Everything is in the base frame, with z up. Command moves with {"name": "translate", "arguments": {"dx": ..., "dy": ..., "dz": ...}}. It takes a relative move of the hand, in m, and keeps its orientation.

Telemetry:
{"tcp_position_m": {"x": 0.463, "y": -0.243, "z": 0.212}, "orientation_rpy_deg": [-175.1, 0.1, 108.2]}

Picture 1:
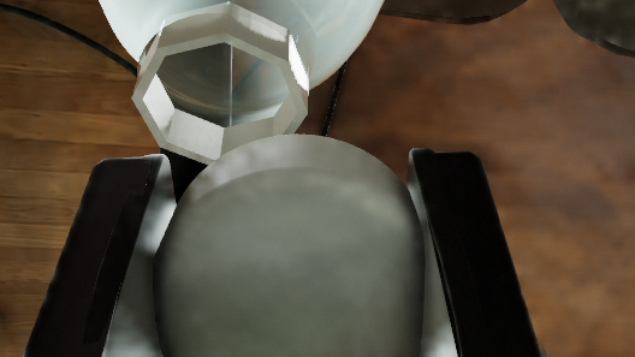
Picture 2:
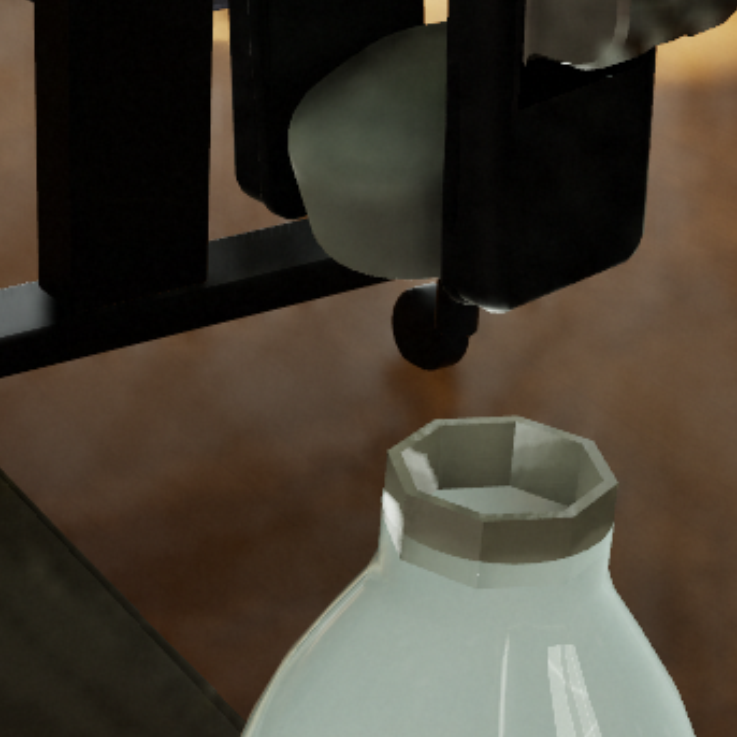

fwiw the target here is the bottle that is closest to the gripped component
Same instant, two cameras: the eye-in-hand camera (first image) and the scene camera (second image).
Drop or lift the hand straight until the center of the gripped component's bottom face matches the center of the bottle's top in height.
{"name": "translate", "arguments": {"dx": 0.000, "dy": 0.000, "dz": -0.028}}
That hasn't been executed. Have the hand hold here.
{"name": "translate", "arguments": {"dx": 0.000, "dy": 0.000, "dz": 0.000}}
